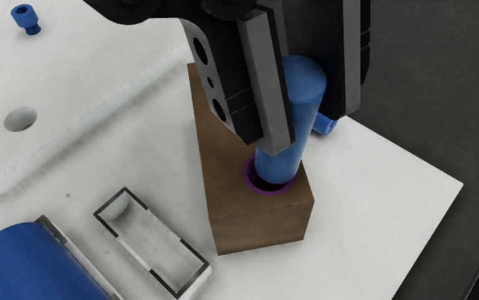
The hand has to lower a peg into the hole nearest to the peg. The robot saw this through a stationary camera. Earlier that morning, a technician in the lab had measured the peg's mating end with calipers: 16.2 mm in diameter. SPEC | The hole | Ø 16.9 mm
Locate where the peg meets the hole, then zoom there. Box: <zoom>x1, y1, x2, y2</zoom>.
<zoom>180, 10, 400, 230</zoom>
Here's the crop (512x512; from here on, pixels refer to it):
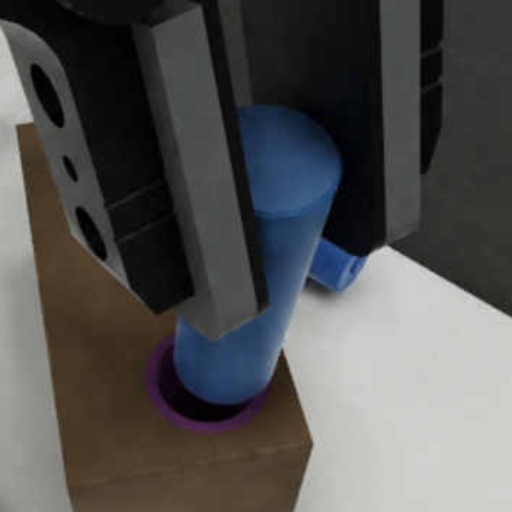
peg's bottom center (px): (223, 360)
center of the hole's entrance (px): (207, 375)
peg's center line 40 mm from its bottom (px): (256, 207)
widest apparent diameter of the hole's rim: 103 px
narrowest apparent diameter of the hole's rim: 89 px
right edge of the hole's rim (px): (259, 380)
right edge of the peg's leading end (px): (273, 365)
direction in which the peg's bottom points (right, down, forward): [-0.01, 0.49, 0.87]
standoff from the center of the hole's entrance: 4.2 mm
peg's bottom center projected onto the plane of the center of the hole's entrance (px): (222, 373)
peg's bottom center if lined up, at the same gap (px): (208, 362)

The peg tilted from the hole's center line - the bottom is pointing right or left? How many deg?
left, 3 degrees

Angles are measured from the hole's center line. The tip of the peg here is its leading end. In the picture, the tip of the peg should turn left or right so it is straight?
right

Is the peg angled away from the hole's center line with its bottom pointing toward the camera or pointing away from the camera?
away

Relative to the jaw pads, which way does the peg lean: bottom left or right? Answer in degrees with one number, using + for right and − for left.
0

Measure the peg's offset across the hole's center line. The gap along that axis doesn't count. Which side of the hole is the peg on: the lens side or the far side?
the far side

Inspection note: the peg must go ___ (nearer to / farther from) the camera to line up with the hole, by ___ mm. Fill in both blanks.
Nearer to, 0.6 mm
